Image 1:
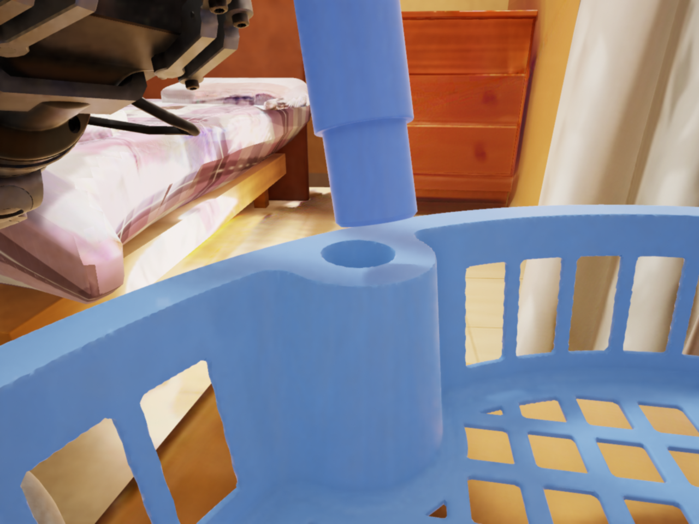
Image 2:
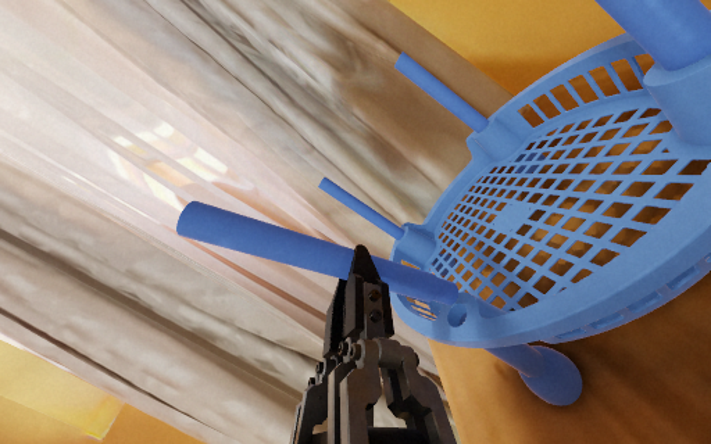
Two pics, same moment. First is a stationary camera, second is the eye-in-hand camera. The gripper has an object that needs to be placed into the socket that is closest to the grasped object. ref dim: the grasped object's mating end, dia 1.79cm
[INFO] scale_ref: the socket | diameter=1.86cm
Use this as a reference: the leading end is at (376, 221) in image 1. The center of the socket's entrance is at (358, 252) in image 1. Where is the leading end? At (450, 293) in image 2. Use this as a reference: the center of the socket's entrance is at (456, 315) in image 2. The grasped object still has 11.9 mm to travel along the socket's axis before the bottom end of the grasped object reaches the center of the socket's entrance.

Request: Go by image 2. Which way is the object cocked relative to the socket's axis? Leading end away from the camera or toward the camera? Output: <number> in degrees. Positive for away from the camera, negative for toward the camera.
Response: 7
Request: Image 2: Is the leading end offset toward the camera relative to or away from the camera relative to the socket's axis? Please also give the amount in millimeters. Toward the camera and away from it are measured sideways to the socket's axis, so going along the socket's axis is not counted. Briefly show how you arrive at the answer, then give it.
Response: Image 2: leading end at (450, 293), socket at (456, 315)
Image 1: leading end at (376, 221), socket at (358, 252)
Let g be the gap along the axis, d the offset away from image 2's camera, and s the offset downward in image 2
s ≈ -11.6 mm
In image 2 it looks 10.4 mm out along the axis: 0.77 g + 0.64 d + 0.02 s = 10.4
In image 1 it looks 4.0 mm across the axis (right is positive): 0.99 d - 0.14 s = 4.0
Solving: g = 11.8 mm, d = 2.4 mm
Answer: away, 2.4 mm
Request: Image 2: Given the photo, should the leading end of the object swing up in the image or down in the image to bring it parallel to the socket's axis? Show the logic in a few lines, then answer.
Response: Leading end at (450, 293)
50 mm back along its center line: (395, 277)
If it were straight, that would be at (399, 259)
The difference has a component of 16.9 px down in the image
At about 1.36 px/mm, that's 16.9 / 1.36 = 12.4 mm
Its rear end leans asin(12.4 / 50) = 14° that way, so its leading end points up in the image
Answer: down
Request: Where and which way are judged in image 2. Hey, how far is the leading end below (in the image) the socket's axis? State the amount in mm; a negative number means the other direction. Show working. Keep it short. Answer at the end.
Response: Leading end at (450, 293), socket at (456, 315)
Gap along the axis ≈ 11.9 mm
Pushed straight in, it lands at (462, 301)
Its miss has a component of 14.9 px up in the image
Scale that way ≈ 1.28 px/mm
Offset = 14.9 / 1.28 = 11.6 mm
Answer: -11.6
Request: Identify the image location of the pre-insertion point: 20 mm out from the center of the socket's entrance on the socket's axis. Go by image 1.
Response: (359, 174)
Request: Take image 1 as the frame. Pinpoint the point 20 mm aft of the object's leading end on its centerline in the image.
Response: (363, 127)
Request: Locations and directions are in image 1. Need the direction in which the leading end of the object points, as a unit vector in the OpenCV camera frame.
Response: [0.15, 0.98, 0.16]
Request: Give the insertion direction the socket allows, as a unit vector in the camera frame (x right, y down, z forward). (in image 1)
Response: [0.00, 0.92, 0.39]
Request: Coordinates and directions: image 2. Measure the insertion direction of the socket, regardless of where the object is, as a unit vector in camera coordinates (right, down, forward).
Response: [0.83, 0.55, 0.12]
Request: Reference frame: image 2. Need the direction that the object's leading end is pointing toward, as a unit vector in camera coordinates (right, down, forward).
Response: [0.91, 0.32, 0.26]
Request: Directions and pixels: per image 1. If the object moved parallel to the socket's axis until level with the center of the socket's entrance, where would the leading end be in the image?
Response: (375, 270)
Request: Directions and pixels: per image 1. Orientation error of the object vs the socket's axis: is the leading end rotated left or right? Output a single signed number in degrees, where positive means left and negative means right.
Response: -9
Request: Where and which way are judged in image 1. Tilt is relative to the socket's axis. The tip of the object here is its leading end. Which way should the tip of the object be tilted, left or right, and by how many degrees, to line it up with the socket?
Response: Left, 9 degrees
